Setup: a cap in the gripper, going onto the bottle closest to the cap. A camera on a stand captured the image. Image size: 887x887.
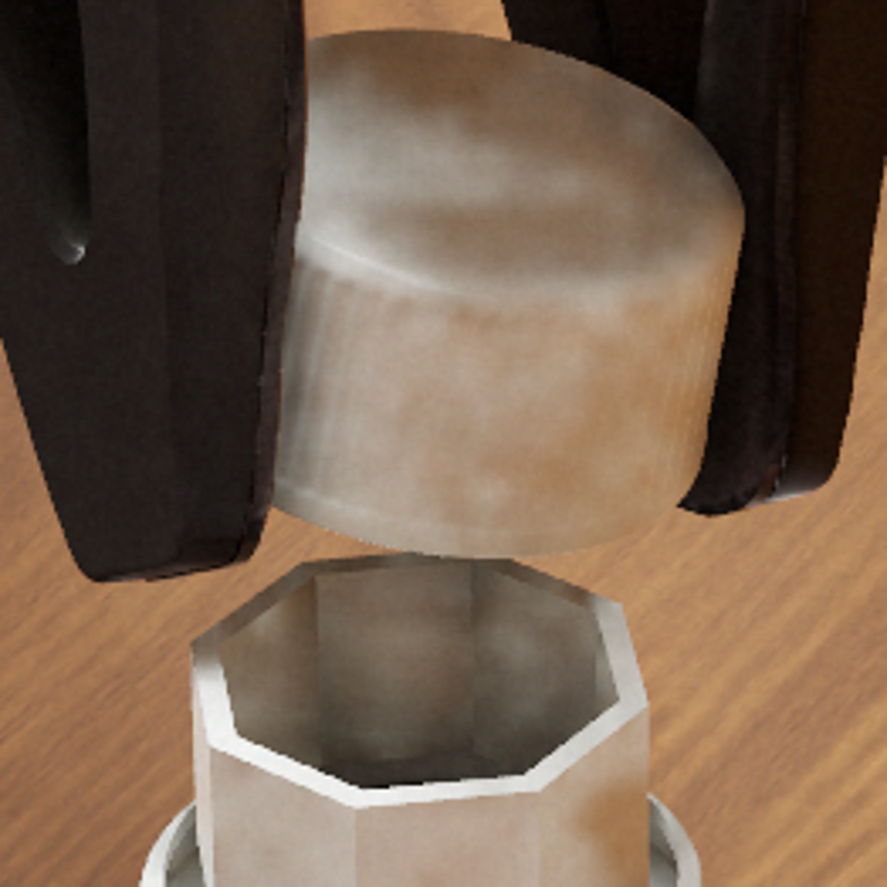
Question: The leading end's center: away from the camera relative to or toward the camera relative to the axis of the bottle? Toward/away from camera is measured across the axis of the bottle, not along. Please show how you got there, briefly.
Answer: Leading end at (427, 408), bottle at (418, 673)
Gap along the axis ≈ 6.2 mm
Pushed straight on, it lands at (428, 505)
Its miss has a component of 167.2 px away from the camera
Scale that way ≈ 10.55 px/mm
Offset = 167.2 / 10.55 = 15.8 mm
=> Away
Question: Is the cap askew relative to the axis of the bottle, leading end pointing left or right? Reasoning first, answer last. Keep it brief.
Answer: Leading end at (427, 408)
10 mm back along its center line: (458, 247)
If it were straight, that would be at (424, 247)
The difference has a component of 34.1 px right
At about 18.99 px/mm, that's 34.1 / 18.99 = 1.8 mm
Its top leans asin(1.8 / 10) = 10° that way, so its leading end points left
=> Left
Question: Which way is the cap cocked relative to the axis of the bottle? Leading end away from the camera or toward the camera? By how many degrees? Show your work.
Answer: If it were straight, the cap would be seen about 57° from end-on
It's seen about 59° from end-on
Its top leans 59 - 57 = 2° away from the camera, so its leading end points toward the camera
=> Toward, 2°
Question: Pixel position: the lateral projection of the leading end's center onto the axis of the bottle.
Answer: (416, 573)
